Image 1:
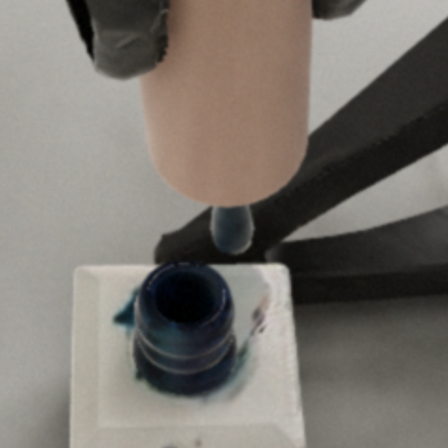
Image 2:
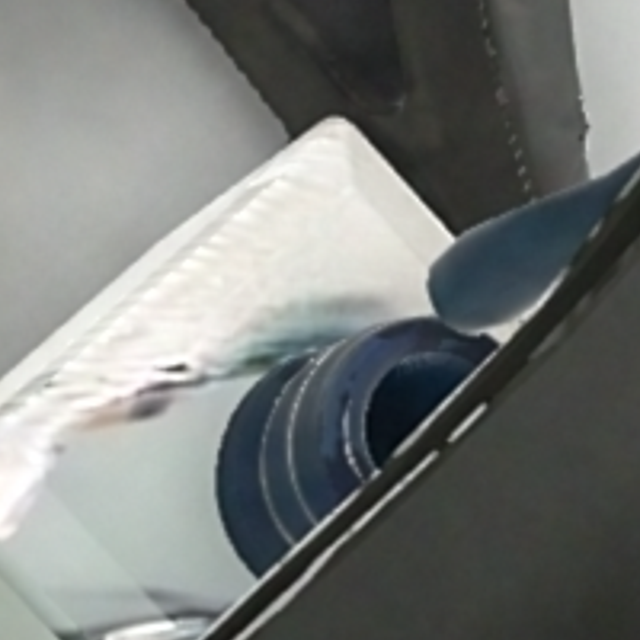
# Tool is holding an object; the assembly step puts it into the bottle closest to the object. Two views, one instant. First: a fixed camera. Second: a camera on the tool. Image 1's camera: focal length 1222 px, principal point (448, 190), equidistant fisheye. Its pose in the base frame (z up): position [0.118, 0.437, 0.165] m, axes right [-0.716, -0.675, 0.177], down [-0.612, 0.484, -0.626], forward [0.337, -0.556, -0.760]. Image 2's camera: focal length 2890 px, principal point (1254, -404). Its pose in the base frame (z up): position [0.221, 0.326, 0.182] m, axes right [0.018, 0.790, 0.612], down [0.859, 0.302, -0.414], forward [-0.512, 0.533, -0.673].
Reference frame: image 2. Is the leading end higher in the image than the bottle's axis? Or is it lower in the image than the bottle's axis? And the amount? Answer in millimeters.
5.2 mm higher

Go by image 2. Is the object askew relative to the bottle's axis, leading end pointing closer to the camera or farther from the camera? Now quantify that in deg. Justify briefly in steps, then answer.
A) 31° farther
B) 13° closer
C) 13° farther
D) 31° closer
Leading end at (451, 297)
10 mm back along its center line: (584, 224)
If it were straight, that would be at (546, 242)
The difference has a component of 45.0 px farther from the camera
At about 19.95 px/mm, that's 45.0 / 19.95 = 2.3 mm
Its rear end leans asin(2.3 / 10) = 13° that way, so its leading end points closer to the camera
So: B

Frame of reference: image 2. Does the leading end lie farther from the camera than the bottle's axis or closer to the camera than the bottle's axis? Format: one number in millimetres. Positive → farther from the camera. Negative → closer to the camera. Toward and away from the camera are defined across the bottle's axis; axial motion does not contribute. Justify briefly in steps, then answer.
Image 2: leading end at (451, 297), bottle at (442, 424)
Image 1: leading end at (233, 240), bottle at (184, 294)
Let g be the gap along the axis, d the offset away from image 2's camera, and s the offset downward in image 2
s ≈ -5.2 mm
In image 2 it looks 2.8 mm out along the axis: 0.45 g + 0.89 d + 0.03 s = 2.8
In image 1 it looks 6.2 mm out along the axis: 0.56 g - 0.81 d + 0.2 s = 6.2
Solving: g = 10.2 mm, d = -1.9 mm
So: -1.9

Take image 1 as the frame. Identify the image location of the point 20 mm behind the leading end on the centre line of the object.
(228, 159)

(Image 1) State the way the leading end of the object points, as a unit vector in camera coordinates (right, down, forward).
[-0.14, 0.44, 0.89]

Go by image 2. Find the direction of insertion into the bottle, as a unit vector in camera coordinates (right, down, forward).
[-0.61, 0.41, 0.67]

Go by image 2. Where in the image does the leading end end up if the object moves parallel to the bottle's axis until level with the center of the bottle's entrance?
(364, 349)

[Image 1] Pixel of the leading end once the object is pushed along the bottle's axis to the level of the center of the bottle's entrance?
(229, 291)

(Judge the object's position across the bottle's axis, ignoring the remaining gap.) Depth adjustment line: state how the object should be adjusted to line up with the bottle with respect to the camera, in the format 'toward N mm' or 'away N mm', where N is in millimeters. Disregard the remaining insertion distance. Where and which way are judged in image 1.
toward 0.7 mm

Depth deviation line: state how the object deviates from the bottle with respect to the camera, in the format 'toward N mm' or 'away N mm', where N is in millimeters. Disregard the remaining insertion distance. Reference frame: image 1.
away 0.7 mm
